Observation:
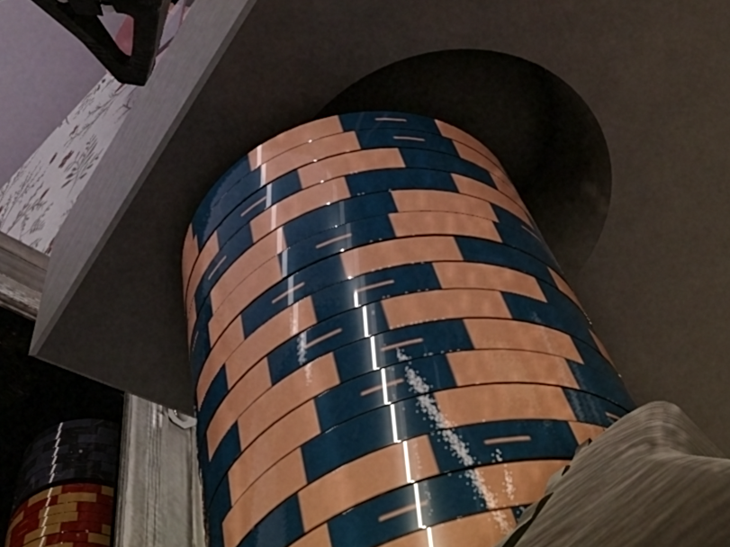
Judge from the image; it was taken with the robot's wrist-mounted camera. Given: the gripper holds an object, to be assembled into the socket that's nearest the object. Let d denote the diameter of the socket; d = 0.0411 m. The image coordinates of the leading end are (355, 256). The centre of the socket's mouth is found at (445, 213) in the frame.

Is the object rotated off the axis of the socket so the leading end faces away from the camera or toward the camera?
Toward
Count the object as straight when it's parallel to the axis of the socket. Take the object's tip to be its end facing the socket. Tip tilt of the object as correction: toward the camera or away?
As correction, the tip should be tilted 8° away from the camera.
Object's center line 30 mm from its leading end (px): (419, 468)
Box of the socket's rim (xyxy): [272, 48, 611, 350]
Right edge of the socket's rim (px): (609, 151)
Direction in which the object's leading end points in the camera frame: [-0.19, -0.61, 0.77]
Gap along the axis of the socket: 3 mm
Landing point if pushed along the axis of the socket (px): (351, 241)
